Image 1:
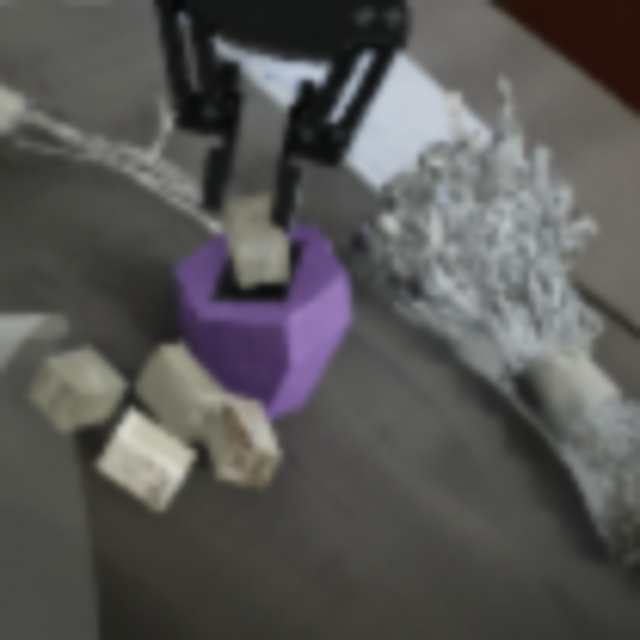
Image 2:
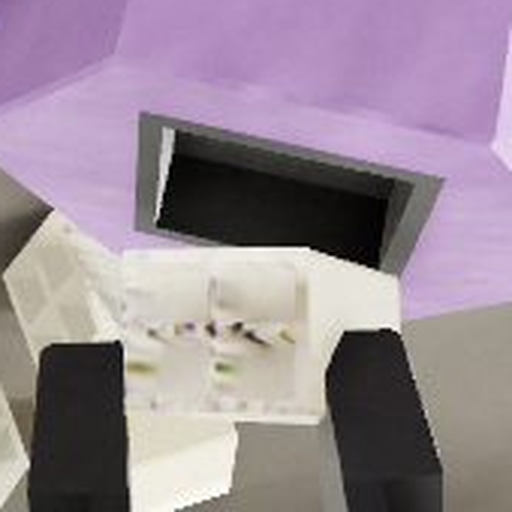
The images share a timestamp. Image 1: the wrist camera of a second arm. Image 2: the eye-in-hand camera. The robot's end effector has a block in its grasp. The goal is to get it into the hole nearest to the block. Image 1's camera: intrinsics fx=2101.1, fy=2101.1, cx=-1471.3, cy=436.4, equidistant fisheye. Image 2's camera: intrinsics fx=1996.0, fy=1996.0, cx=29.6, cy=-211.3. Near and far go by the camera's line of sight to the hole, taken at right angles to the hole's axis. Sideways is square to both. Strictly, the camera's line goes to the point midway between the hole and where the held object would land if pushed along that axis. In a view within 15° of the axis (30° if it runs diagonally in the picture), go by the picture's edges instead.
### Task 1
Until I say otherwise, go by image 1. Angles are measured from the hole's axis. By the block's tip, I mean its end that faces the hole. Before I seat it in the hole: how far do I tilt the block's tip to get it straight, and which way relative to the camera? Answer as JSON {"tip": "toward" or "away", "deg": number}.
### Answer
{"tip": "toward", "deg": 14}
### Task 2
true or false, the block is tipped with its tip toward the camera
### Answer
false
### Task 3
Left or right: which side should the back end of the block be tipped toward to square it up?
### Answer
Left
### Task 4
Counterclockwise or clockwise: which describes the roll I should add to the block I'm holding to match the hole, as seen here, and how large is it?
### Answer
Clockwise, 25°.
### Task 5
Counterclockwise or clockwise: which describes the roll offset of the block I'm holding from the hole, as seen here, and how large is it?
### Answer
Counterclockwise, 25°.
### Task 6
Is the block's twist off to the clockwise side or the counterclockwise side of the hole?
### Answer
counterclockwise
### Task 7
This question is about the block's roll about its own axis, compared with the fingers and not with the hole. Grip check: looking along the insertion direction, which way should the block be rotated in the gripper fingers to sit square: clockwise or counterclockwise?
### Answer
Clockwise
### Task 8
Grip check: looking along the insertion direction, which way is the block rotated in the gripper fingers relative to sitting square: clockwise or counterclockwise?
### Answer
Counterclockwise
